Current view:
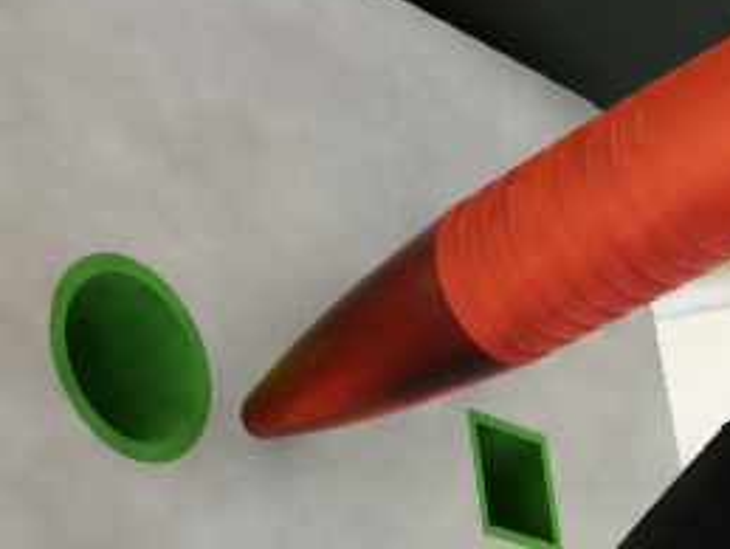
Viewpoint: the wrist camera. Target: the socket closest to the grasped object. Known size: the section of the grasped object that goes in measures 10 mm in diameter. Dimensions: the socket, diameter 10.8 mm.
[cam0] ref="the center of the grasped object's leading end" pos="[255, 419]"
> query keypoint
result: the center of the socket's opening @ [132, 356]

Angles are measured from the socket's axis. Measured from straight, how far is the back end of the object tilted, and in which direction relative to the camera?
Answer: 3°, toward the camera
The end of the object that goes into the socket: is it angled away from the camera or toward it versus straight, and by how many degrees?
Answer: Away from the camera, 3°
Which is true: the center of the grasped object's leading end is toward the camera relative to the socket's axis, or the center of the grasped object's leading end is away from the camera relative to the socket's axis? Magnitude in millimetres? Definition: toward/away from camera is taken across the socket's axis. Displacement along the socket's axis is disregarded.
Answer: Away, 3.5 mm
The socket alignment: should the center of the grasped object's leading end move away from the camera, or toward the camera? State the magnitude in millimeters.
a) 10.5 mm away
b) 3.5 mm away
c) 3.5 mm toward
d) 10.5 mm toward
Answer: c
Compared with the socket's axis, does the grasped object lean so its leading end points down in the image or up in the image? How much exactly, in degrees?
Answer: Down, 1°
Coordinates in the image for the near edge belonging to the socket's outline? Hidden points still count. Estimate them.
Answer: [77, 383]
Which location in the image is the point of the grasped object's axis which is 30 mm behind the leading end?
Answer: [662, 187]
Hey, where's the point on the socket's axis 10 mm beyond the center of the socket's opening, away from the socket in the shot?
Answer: [276, 279]
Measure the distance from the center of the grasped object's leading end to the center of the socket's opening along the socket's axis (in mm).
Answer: 2.9 mm
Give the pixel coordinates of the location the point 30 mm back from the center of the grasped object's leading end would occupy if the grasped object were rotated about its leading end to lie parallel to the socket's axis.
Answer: [680, 190]
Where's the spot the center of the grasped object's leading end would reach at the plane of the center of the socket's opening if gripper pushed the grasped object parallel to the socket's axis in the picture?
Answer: [215, 441]
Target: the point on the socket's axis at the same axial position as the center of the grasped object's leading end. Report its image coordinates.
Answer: [173, 334]
